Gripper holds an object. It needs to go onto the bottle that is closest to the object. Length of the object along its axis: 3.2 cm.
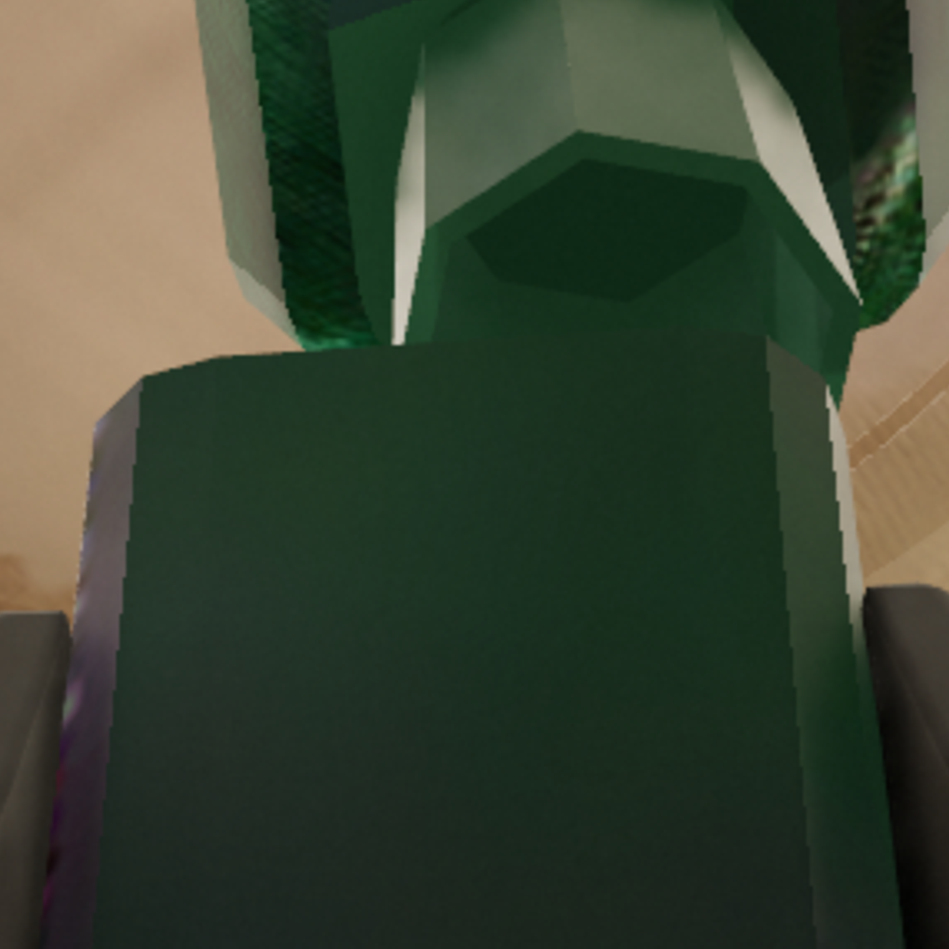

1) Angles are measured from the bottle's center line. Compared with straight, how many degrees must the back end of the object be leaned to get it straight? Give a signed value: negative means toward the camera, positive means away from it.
-14°
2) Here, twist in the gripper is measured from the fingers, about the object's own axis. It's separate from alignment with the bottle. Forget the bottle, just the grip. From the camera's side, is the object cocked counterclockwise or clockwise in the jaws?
counterclockwise
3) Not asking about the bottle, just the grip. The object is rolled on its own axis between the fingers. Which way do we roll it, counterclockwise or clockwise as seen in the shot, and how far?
Clockwise, 4°
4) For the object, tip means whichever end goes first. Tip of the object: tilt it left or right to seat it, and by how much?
Left by 2°
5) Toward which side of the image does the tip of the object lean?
Right
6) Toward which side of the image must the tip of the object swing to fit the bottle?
Left
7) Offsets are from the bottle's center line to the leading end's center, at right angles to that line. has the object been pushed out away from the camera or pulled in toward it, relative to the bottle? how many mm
pulled in toward the camera, 2.1 mm
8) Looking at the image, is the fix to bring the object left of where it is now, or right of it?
The fix is to bring it right.
